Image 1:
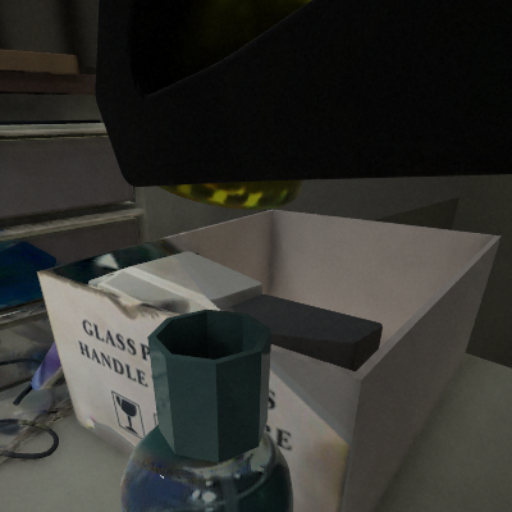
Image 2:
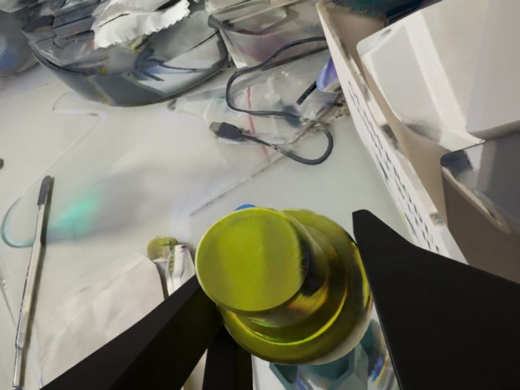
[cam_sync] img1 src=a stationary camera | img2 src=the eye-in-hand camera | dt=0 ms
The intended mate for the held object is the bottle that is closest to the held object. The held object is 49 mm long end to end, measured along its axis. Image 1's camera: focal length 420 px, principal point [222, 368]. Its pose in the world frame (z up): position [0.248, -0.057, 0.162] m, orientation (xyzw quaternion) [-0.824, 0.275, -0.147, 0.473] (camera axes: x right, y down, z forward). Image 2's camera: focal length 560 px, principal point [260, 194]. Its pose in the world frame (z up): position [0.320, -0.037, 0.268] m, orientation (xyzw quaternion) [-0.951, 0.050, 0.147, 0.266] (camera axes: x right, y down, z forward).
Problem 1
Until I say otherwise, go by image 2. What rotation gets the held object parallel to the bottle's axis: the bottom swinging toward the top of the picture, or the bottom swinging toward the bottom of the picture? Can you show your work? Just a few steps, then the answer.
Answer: Bottom at [307, 296]
30 mm back along its center line: [279, 278]
If it were straight, that would be at [267, 237]
The difference has a component of 40.0 px toward the bottom of the picture
At about 5.29 px/mm, that's 40.0 / 5.29 = 7.6 mm
Its top leans asin(7.6 / 30) = 15° that way, so its bottom points toward the top of the picture
Answer: Down
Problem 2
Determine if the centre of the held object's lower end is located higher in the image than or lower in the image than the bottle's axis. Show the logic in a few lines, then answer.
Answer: Bottom at [307, 296], bottle at [312, 351]
Gap along the axis ≈ 26.3 mm
Pushed straight on, it lands at [331, 331]
Its miss has a component of 18.0 px toward the top of the picture
Scale that way ≈ 3.87 px/mm
Offset = 18.0 / 3.87 = 4.7 mm
Answer: Higher
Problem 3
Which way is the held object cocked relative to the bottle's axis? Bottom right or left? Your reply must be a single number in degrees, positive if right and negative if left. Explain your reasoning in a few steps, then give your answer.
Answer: Bottom at [307, 296]
30 mm back along its center line: [279, 278]
If it were straight, that would be at [267, 237]
The difference has a component of 10.5 px right
At about 5.6 px/mm, that's 10.5 / 5.6 = 1.9 mm
Its top leans asin(1.9 / 30) = 4° that way, so its bottom points left
Answer: -4
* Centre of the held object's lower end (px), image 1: [217, 178]
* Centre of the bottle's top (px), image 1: [210, 333]
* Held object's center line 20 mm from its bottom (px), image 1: [240, 34]
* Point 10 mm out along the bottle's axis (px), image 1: [209, 282]
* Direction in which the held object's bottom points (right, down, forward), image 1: [-0.18, 0.75, 0.64]
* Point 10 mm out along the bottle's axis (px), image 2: [302, 340]
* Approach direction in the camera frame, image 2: [0.31, 0.49, 0.81]
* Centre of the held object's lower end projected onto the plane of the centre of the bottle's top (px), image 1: [220, 318]
